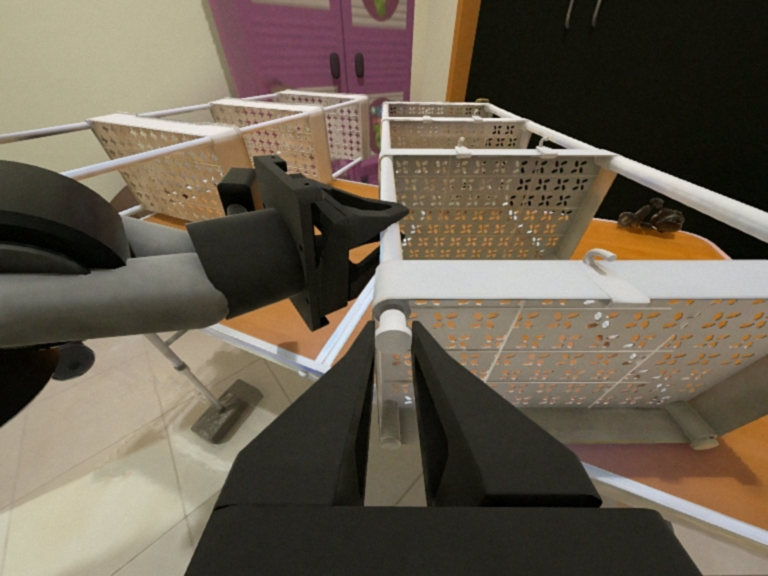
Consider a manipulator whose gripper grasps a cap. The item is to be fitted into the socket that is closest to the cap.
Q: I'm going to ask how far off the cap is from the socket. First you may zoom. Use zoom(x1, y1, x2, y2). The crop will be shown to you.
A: zoom(350, 290, 450, 390)
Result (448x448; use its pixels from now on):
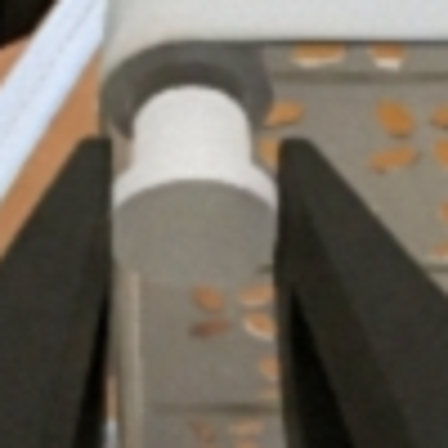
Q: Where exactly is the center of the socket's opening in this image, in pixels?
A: x=189, y=105
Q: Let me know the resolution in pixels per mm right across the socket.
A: 8.9
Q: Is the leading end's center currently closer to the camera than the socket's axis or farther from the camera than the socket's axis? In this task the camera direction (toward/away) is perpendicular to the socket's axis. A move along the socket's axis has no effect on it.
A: Farther
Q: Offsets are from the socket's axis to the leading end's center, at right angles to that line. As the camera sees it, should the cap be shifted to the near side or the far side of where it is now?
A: the near side
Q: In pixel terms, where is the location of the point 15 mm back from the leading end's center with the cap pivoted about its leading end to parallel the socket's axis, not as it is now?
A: x=194, y=231
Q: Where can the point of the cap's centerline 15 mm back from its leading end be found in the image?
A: x=193, y=230
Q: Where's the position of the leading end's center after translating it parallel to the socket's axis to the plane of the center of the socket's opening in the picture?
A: x=190, y=118
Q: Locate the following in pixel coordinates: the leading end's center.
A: x=190, y=122
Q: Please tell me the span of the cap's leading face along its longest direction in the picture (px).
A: 115 px
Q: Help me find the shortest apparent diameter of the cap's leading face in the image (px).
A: 78 px
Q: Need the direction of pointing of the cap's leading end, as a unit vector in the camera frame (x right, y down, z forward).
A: [0.00, -0.65, 0.76]
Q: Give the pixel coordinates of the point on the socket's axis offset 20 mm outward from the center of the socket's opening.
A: x=194, y=253
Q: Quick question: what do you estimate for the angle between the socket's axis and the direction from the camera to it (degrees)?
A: 47°
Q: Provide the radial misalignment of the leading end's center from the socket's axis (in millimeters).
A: 2 mm
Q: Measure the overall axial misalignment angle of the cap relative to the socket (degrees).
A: 1°
